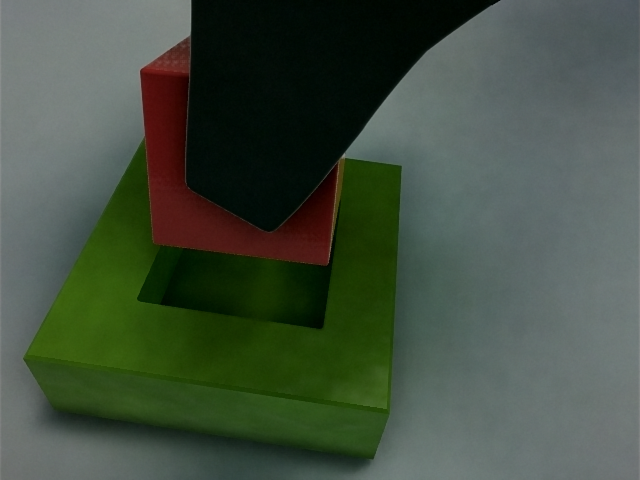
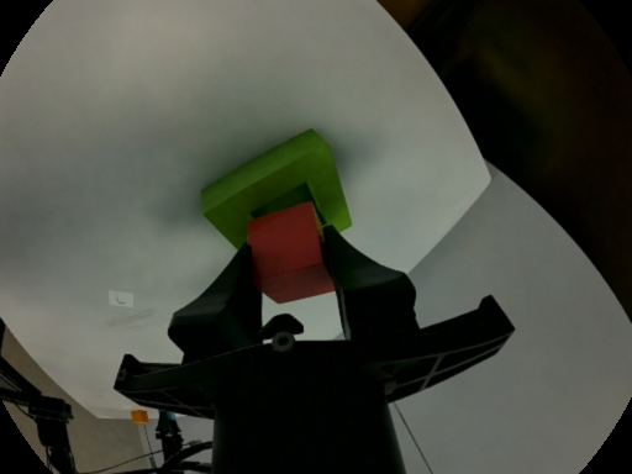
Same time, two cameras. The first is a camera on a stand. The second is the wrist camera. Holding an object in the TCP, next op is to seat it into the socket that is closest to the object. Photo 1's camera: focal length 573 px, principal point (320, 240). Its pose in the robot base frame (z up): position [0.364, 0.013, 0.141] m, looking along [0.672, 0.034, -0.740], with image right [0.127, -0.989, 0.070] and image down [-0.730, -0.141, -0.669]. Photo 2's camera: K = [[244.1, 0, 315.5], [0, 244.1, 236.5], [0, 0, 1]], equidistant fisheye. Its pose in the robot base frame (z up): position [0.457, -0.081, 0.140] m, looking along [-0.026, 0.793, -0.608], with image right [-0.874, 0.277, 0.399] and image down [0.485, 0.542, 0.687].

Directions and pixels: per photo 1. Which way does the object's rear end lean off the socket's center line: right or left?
right
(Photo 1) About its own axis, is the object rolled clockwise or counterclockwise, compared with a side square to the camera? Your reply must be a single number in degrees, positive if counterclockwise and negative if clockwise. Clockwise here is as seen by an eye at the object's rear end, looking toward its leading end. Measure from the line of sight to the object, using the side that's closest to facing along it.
-11
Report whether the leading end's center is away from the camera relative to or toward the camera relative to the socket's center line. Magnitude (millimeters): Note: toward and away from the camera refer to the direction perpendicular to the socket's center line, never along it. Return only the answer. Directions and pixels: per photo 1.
2 mm away
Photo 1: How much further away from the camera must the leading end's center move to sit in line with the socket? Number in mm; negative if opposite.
-2
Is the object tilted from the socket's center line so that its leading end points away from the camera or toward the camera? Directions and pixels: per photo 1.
toward
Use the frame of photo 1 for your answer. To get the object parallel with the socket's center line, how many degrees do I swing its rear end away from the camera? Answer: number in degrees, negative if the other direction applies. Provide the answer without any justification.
-16
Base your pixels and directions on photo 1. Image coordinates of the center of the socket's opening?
(248, 245)
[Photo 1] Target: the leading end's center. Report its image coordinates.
(257, 213)
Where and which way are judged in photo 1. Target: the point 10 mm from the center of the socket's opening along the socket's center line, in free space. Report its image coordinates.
(247, 219)
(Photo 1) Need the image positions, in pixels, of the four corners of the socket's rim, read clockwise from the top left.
(188, 178), (342, 199), (322, 329), (136, 301)
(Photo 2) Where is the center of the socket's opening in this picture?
(290, 219)
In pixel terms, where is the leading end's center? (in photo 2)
(290, 229)
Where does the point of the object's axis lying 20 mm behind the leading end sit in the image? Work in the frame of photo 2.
(293, 256)
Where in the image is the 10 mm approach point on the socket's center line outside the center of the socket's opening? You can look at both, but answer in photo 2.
(295, 229)
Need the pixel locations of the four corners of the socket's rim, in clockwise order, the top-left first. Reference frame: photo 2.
(244, 215), (309, 179), (327, 223), (274, 252)
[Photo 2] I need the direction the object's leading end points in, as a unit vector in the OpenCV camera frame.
[-0.15, -0.81, 0.57]
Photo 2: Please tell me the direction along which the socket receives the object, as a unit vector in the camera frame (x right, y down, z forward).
[-0.40, -0.69, 0.61]
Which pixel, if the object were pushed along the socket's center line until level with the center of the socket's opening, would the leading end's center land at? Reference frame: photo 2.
(285, 219)
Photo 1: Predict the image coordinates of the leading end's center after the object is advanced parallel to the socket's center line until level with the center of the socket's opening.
(258, 239)
